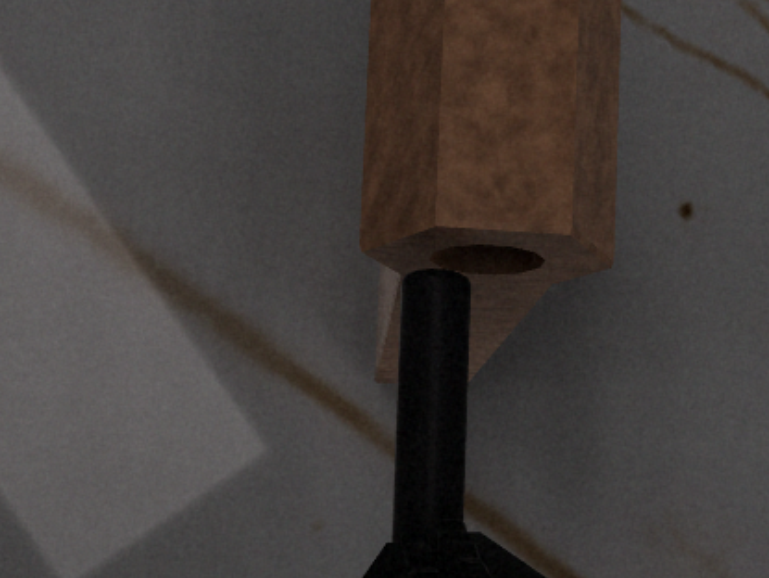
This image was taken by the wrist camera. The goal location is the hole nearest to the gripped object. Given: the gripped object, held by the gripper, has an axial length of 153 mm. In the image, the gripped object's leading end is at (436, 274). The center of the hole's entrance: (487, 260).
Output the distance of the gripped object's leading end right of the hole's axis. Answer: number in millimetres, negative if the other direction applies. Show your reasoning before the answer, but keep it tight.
Leading end at (436, 274), hole at (487, 260)
Gap along the axis ≈ 2.2 mm
Pushed straight in, it lands at (437, 248)
Its miss has a component of 50.2 px left
Scale that way ≈ 12.1 px/mm
Offset = 50.2 / 12.1 = 4.1 mm
Answer: -4.1
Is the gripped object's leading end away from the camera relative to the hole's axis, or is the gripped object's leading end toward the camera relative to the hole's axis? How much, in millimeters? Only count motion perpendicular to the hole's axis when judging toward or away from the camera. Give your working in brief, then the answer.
Leading end at (436, 274), hole at (487, 260)
Gap along the axis ≈ 2.2 mm
Pushed straight in, it lands at (437, 248)
Its miss has a component of 9.8 px toward the camera
Scale that way ≈ 3.19 px/mm
Offset = 9.8 / 3.19 = 3.1 mm
Answer: toward, 3.1 mm
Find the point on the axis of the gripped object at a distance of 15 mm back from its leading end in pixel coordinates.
(429, 456)
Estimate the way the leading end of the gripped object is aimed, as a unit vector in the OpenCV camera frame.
[0.04, -0.99, 0.10]
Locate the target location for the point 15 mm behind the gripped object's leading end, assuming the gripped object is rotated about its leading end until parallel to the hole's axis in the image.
(428, 456)
